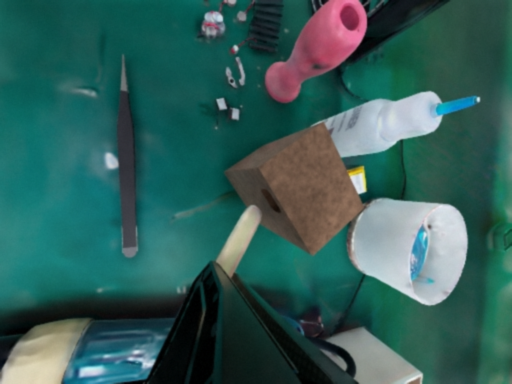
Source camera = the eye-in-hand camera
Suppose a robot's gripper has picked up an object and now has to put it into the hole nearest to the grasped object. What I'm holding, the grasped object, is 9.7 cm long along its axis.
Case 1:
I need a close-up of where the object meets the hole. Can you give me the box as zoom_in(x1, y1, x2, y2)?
zoom_in(180, 160, 320, 300)
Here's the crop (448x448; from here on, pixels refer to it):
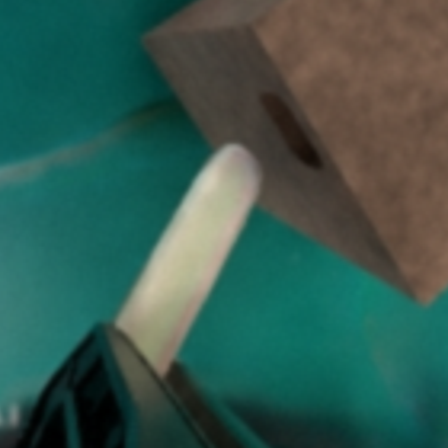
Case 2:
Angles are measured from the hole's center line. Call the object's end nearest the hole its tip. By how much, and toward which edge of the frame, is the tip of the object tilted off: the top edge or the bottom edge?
22.3° toward the top edge
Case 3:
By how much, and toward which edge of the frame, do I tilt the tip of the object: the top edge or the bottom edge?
22.3° toward the bottom edge
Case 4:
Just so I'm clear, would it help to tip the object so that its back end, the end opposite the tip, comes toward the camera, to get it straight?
No
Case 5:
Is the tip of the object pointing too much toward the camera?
No
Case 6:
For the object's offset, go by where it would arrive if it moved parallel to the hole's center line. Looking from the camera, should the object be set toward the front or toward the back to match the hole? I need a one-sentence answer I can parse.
It should be set toward the front.
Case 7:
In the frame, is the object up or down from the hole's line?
It's up from the line in the frame.
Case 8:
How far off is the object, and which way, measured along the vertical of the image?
2 mm toward the top
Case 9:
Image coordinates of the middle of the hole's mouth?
[290, 131]
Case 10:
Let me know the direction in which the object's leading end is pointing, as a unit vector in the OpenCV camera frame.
[0.47, -0.81, 0.34]
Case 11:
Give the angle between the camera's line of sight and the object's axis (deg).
74.3 degrees
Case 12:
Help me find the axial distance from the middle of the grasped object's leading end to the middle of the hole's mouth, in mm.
7 mm
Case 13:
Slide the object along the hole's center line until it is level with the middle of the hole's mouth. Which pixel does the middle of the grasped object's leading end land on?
[279, 126]
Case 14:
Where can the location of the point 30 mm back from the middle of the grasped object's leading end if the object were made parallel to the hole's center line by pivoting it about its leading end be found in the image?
[91, 270]
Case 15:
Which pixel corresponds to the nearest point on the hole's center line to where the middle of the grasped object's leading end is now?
[255, 158]
